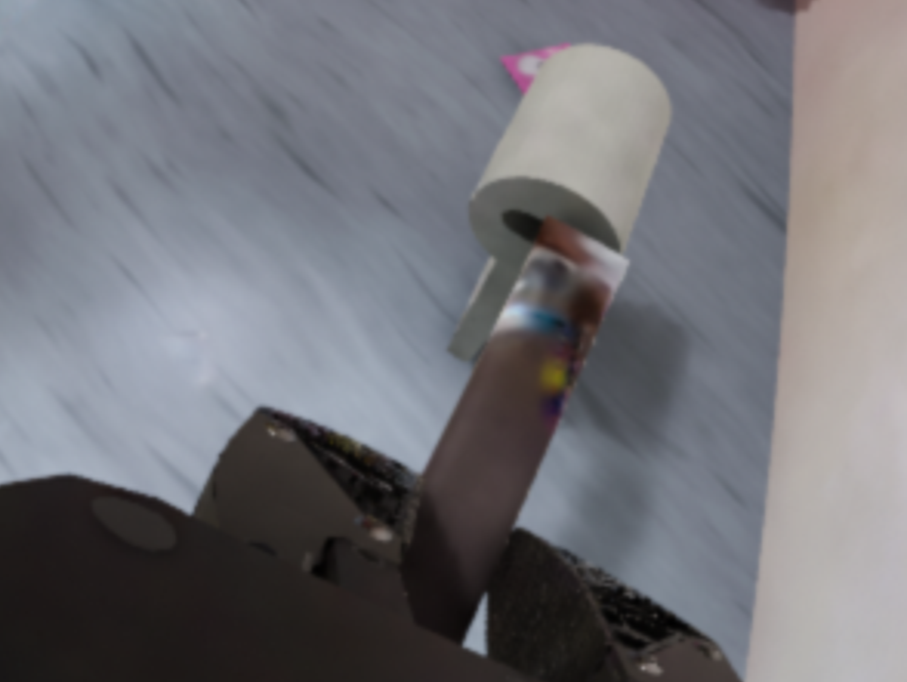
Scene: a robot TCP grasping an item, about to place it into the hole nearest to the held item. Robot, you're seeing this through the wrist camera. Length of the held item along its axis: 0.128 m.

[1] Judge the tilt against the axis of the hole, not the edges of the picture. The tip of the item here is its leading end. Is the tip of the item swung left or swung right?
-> It's swung right.

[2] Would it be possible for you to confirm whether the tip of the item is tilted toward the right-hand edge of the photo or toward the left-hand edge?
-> It is tilted toward the right-hand edge.

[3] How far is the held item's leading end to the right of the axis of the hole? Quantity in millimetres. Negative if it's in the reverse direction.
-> +10.1

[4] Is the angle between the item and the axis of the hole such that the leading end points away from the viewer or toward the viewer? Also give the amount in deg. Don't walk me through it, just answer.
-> Toward, 2°

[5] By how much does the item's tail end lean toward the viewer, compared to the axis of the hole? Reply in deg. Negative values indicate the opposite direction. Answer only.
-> -2

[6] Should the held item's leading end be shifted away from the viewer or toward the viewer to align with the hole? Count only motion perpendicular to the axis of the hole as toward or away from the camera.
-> Away

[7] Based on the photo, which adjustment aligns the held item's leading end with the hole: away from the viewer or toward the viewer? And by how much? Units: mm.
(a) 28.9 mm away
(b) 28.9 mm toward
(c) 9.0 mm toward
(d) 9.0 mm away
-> d
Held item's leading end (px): (588, 237)
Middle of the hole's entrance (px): (543, 235)
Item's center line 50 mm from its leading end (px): (505, 417)
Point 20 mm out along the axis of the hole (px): (515, 298)
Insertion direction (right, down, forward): [0.30, -0.80, 0.52]
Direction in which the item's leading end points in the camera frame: [0.36, -0.80, 0.48]
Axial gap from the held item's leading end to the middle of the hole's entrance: 2.7 mm
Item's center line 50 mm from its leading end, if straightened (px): (518, 418)
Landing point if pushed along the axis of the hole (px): (592, 229)
